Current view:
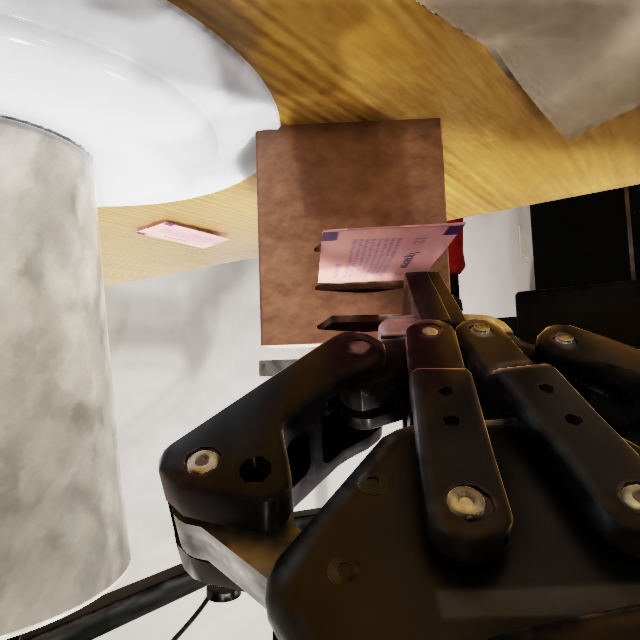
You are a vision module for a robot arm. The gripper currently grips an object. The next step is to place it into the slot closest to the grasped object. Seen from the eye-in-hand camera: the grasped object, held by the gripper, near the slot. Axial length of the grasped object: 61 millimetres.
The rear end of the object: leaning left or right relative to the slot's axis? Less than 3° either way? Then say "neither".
neither

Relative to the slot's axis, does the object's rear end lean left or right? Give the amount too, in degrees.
Right, 2°

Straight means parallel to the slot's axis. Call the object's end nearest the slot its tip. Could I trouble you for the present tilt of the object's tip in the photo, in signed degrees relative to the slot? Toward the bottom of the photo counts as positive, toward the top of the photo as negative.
+3°

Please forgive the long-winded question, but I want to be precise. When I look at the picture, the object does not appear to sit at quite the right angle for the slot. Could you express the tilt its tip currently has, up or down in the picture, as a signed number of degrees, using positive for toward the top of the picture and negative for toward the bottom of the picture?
-3°

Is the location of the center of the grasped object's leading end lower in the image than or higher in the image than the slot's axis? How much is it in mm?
0.0 mm

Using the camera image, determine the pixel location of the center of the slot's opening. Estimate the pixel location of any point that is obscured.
(369, 284)

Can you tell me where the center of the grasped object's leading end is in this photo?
(369, 281)

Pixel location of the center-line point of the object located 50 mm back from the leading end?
(389, 240)

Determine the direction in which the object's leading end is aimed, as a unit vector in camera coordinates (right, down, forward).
[0.00, 0.13, 0.99]

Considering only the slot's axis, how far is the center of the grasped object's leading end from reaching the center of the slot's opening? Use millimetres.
Unclear when looking along the axis: roughly 0 to 11 mm. A look from the side would help.

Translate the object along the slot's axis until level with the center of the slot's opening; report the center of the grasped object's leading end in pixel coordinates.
(367, 284)
